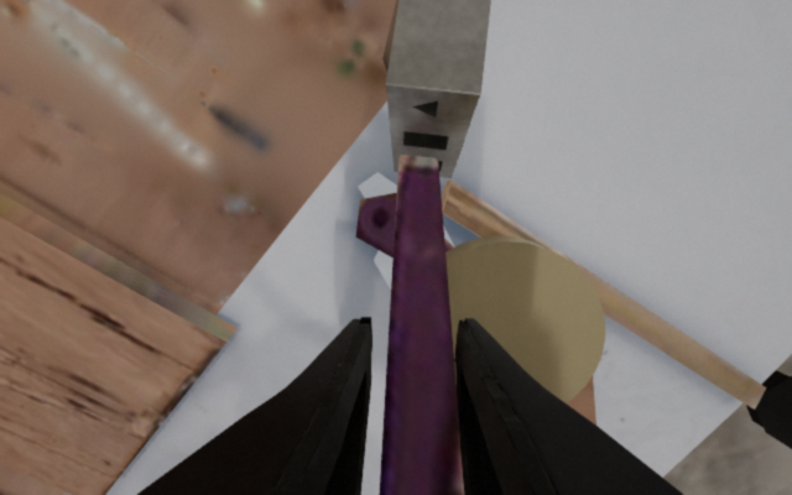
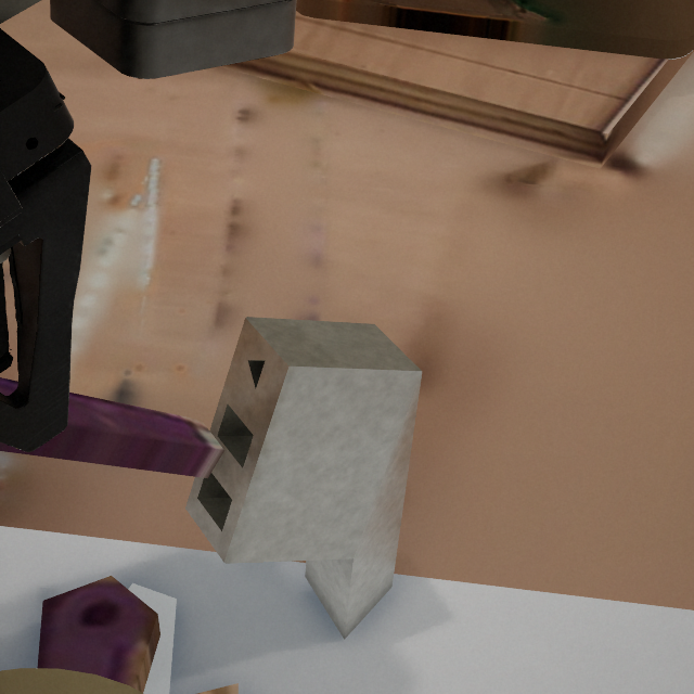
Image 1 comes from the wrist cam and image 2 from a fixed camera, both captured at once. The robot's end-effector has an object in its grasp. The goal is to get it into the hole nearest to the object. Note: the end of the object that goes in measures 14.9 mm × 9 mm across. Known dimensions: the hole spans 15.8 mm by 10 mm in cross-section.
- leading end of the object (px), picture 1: (417, 163)
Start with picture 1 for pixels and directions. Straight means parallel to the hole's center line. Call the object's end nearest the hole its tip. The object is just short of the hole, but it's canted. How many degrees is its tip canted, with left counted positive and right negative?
+7°
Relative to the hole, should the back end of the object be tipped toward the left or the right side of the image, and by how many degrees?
Toward the left side, 7 degrees
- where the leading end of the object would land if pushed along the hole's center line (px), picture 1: (419, 147)
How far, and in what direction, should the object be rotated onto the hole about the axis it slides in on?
3 degrees counterclockwise
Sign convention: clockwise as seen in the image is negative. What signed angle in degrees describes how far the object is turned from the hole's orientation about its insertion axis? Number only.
-3
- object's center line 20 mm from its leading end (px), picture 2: (147, 438)
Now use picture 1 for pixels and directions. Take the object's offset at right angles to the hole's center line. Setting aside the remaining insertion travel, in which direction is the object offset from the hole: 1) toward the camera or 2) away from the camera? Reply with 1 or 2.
2
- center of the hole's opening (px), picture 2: (235, 435)
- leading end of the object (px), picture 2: (205, 449)
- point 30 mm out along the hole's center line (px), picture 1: (414, 222)
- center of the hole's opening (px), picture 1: (425, 141)
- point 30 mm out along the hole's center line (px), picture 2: (131, 434)
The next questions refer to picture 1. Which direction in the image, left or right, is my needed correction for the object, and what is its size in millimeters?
Right, 2 mm
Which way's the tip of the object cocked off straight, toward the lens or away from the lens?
Away
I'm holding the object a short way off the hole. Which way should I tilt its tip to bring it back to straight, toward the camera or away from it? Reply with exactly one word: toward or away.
toward
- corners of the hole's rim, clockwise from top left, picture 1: (402, 131), (449, 136), (445, 150), (403, 145)
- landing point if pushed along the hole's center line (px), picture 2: (226, 449)
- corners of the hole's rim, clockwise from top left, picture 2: (227, 403), (253, 435), (242, 468), (217, 435)
